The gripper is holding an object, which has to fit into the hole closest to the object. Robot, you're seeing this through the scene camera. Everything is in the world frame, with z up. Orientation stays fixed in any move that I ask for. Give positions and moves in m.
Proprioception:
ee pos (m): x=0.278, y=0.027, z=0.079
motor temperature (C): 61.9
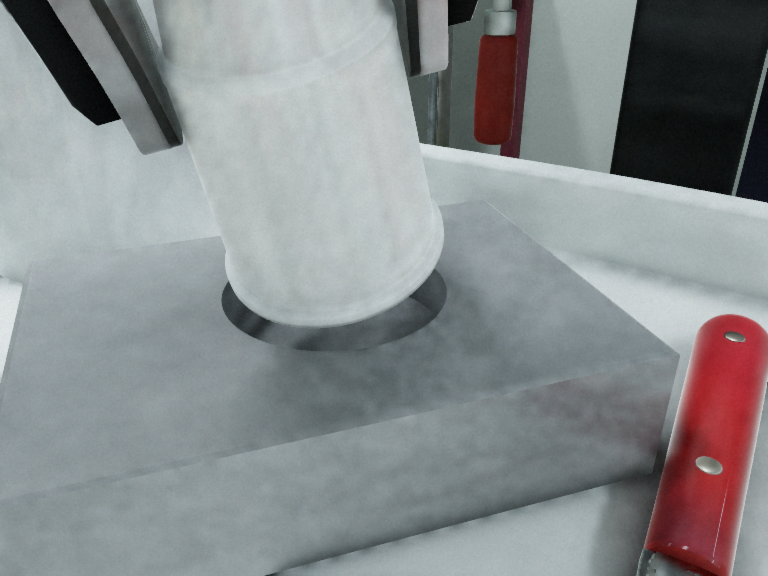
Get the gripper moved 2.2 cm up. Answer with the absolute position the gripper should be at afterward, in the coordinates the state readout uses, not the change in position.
x=0.278, y=0.027, z=0.101
